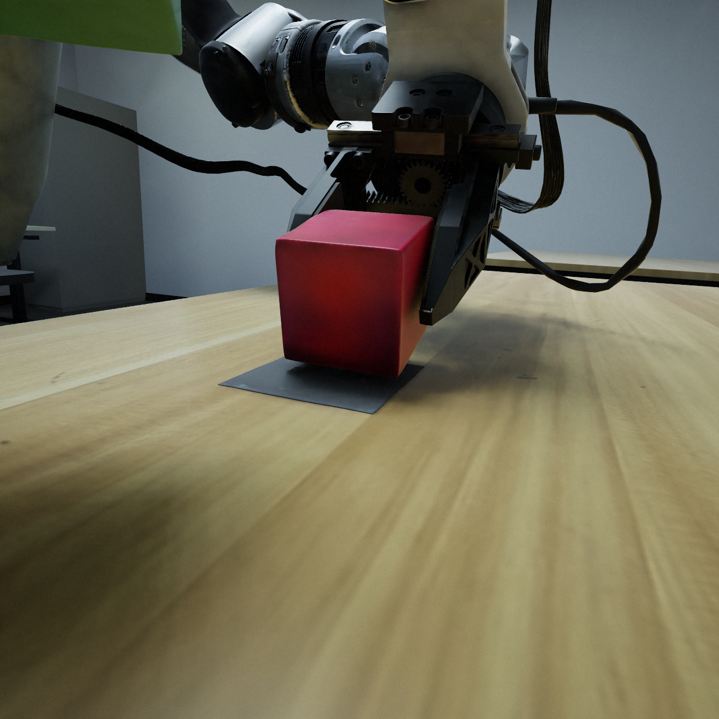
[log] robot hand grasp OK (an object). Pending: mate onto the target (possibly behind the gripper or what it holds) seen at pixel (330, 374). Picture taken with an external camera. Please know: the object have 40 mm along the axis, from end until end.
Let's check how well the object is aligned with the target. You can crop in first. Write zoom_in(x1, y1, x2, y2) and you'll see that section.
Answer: zoom_in(120, 120, 490, 490)
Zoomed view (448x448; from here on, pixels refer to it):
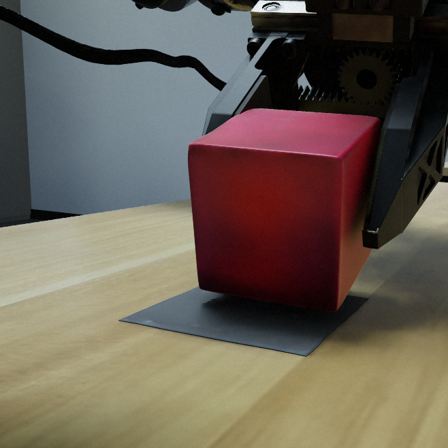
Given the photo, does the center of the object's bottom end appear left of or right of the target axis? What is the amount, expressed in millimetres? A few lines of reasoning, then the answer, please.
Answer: Lower end at (290, 268), target at (254, 308)
Gap along the axis ≈ 8.2 mm
Pushed straight on, it lands at (289, 296)
Its miss has a component of 33.9 px right
Scale that way ≈ 3.61 px/mm
Offset = 33.9 / 3.61 = 9.4 mm
=> 9.4 mm right
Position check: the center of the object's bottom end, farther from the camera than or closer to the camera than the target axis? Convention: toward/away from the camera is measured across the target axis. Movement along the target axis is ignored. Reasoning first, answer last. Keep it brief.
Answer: Lower end at (290, 268), target at (254, 308)
Gap along the axis ≈ 8.2 mm
Pushed straight on, it lands at (289, 296)
Its miss has a component of 13.4 px farther from the camera
Scale that way ≈ 0.96 px/mm
Offset = 13.4 / 0.96 = 14.0 mm
=> Farther
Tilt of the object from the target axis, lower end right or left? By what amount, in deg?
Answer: 4 degrees right
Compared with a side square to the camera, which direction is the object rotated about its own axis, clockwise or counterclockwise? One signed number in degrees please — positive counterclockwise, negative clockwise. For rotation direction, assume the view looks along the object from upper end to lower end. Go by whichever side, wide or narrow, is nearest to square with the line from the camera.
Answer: -21
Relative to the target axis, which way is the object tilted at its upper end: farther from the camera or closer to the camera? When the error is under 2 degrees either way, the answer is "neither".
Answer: Closer
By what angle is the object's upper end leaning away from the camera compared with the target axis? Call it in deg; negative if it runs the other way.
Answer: -15
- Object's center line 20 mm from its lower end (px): (289, 202)
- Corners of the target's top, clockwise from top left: (113, 321), (219, 277), (370, 298), (309, 356)
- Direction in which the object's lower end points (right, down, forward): [0.02, 0.87, 0.49]
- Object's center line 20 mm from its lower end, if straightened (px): (294, 198)
